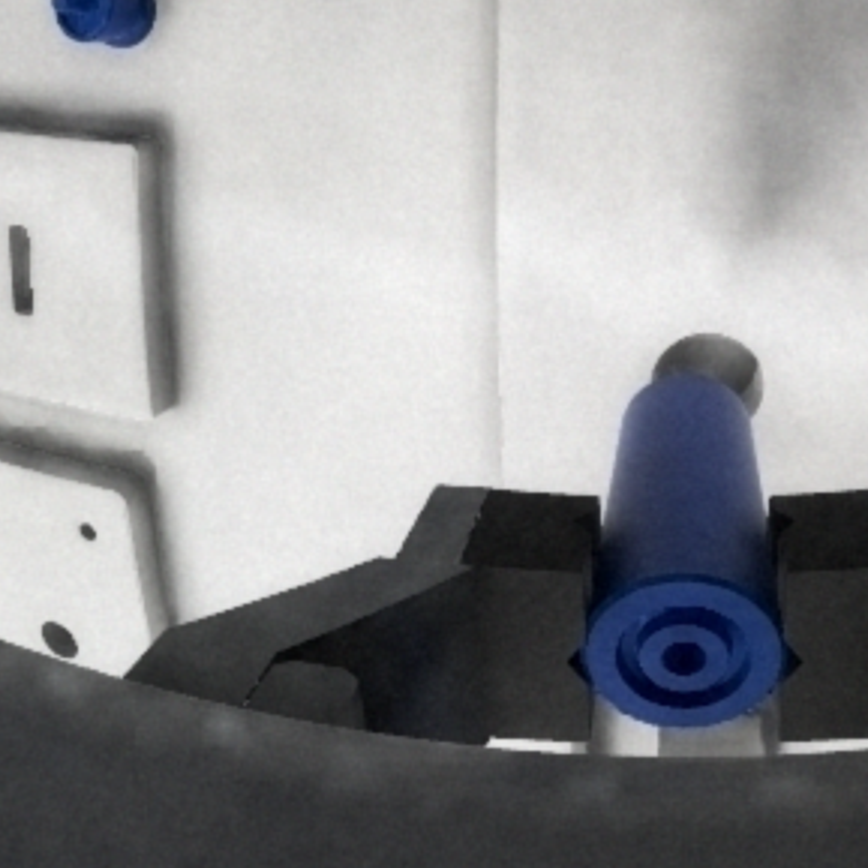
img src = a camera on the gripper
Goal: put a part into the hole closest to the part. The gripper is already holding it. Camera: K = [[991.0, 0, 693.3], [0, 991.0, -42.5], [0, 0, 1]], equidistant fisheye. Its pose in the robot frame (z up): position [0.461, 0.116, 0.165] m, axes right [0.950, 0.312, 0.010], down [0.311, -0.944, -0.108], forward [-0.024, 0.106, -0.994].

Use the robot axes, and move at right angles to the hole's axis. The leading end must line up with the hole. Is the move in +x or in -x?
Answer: +x

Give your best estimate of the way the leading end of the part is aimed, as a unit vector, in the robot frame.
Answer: [0.00, 0.02, -1.00]

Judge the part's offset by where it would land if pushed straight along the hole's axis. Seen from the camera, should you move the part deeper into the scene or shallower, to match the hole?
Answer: Deeper

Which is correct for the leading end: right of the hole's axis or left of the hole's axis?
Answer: left

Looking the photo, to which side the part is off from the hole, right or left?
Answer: Left

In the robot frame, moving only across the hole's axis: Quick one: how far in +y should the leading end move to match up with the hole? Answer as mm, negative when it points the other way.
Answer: -1.5
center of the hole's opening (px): [707, 386]
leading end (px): [686, 432]
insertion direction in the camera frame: [-0.01, 0.11, 0.99]
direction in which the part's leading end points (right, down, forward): [0.00, 0.09, 1.00]
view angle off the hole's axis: 19°
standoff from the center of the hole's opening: 26.4 mm
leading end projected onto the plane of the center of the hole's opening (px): [685, 369]
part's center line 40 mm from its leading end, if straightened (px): [687, 591]
